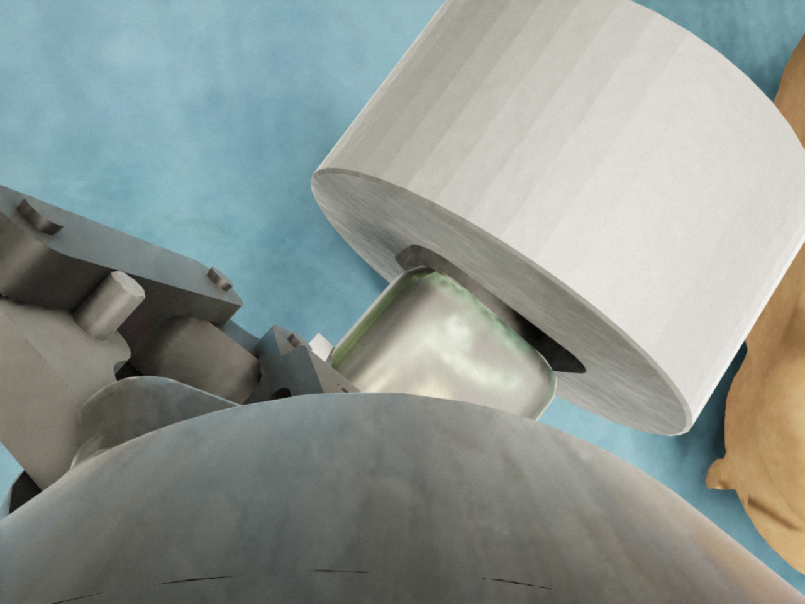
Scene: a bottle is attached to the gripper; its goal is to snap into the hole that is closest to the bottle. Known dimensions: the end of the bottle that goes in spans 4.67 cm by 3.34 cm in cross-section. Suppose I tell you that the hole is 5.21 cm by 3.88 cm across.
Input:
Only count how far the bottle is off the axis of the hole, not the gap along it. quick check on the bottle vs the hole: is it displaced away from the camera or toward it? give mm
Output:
toward the camera, 3.8 mm

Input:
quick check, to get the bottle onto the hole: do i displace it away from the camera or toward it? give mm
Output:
away from the camera, 3.8 mm

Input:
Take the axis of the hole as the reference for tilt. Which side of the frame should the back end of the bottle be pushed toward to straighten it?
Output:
Right
